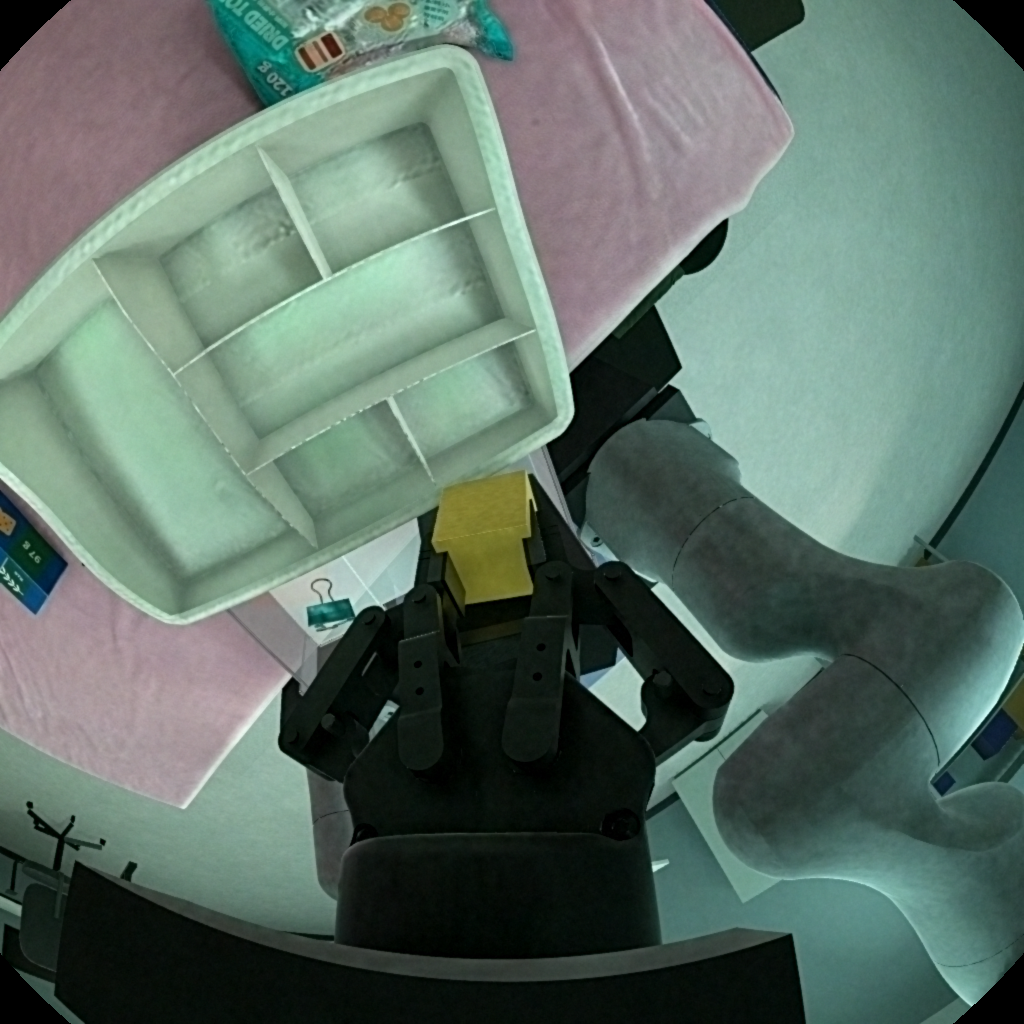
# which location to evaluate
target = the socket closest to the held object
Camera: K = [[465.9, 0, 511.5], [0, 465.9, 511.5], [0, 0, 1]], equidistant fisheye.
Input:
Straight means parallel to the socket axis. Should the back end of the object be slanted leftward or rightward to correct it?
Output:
It should be slanted rightward.
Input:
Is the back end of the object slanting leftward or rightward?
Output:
It slants leftward.
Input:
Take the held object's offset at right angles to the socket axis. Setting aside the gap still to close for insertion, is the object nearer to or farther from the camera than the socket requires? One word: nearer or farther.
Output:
farther
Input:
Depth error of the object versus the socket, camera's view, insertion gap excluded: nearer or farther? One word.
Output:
farther
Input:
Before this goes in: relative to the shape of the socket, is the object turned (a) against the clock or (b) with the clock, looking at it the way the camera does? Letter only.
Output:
b
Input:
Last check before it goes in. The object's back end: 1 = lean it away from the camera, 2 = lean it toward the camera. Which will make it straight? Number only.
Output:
1
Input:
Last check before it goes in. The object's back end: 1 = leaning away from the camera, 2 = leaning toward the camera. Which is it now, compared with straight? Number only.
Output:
2
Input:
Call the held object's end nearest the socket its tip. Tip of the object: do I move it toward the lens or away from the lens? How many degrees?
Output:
Toward the lens, 4.4°
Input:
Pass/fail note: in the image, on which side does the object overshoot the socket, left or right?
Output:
Right
